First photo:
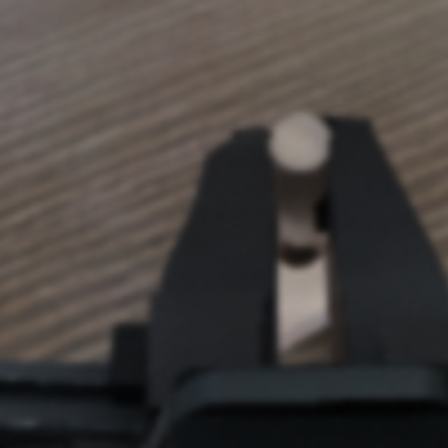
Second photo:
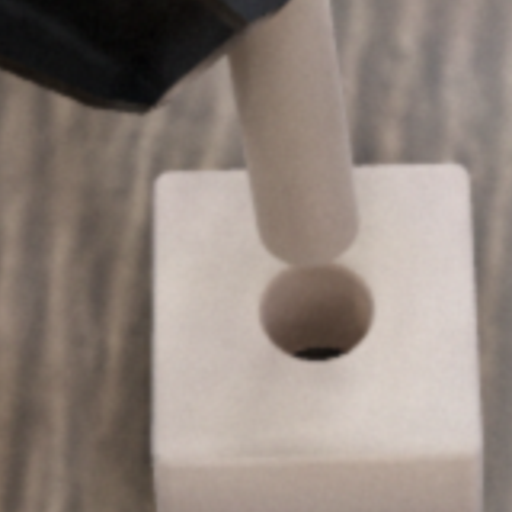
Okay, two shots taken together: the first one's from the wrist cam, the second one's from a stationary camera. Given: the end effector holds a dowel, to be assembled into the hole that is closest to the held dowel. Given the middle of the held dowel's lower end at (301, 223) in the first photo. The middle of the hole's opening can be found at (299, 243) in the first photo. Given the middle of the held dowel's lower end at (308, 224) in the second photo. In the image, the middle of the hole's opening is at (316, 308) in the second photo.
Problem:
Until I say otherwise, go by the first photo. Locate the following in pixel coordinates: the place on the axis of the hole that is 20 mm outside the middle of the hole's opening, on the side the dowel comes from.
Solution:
(298, 213)
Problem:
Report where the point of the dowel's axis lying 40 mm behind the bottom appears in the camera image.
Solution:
(299, 158)
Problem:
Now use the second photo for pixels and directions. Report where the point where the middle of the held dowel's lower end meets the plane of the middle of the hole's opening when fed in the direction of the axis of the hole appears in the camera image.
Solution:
(312, 311)
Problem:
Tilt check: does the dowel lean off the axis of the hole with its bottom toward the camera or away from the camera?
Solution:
Toward
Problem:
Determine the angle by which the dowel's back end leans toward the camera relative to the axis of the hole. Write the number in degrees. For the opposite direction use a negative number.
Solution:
-2
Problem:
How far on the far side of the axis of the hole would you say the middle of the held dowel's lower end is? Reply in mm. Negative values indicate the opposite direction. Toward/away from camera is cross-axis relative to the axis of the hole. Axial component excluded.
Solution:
-0.2
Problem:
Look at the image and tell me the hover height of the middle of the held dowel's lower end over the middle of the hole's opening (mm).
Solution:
14.6 mm
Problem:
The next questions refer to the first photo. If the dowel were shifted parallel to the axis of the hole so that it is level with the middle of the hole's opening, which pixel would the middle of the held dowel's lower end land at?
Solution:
(301, 244)
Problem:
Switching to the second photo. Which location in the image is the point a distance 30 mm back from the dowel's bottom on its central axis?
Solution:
(282, 22)
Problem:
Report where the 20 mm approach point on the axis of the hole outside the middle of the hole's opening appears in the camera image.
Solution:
(312, 188)
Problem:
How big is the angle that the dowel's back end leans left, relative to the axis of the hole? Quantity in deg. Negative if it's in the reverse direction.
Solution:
3
